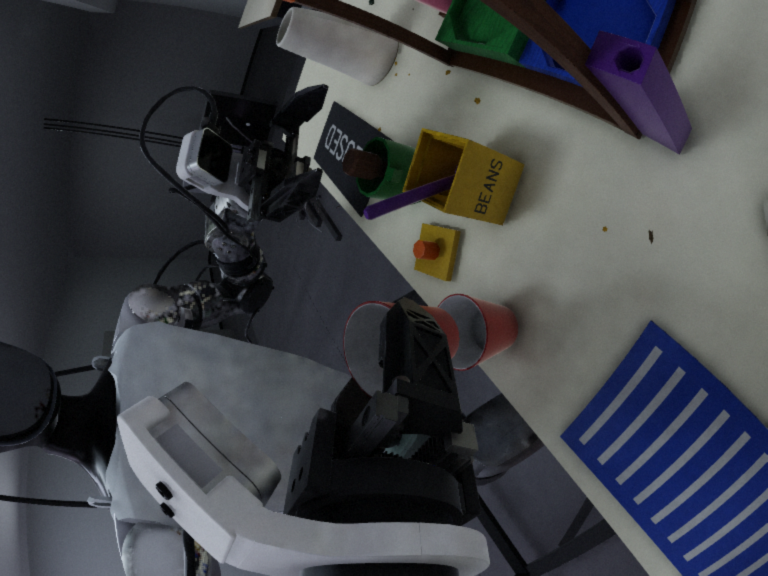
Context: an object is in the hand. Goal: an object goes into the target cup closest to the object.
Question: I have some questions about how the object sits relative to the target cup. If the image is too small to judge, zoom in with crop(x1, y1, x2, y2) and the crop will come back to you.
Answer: crop(320, 200, 560, 440)
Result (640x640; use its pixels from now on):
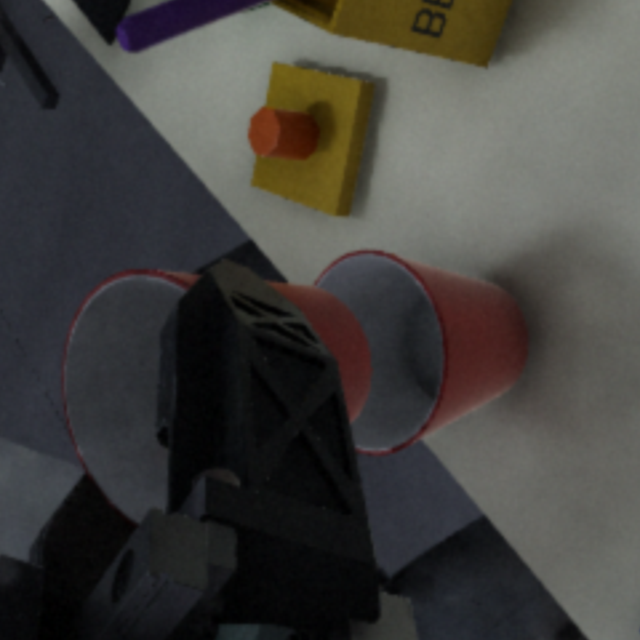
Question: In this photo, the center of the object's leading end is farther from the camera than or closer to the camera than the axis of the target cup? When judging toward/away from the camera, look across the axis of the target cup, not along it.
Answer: closer
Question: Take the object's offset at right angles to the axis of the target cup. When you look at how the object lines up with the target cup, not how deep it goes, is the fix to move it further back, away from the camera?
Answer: Yes
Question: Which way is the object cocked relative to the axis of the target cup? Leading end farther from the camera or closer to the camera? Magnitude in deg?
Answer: farther, 9.6°
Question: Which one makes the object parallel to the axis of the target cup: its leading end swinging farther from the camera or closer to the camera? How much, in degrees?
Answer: closer, 9.6°
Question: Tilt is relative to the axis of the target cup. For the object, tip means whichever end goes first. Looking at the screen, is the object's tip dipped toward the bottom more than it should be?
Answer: No
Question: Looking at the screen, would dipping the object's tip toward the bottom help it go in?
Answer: Yes
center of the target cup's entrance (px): (366, 353)
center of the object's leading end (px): (307, 361)
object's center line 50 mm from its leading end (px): (151, 410)
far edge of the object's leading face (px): (249, 368)
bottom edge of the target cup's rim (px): (375, 449)
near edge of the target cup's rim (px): (441, 344)
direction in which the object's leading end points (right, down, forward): [0.69, -0.09, 0.71]
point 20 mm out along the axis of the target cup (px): (311, 359)
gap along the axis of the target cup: 33.1 mm
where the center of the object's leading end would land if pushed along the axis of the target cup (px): (403, 351)
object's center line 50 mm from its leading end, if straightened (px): (120, 378)
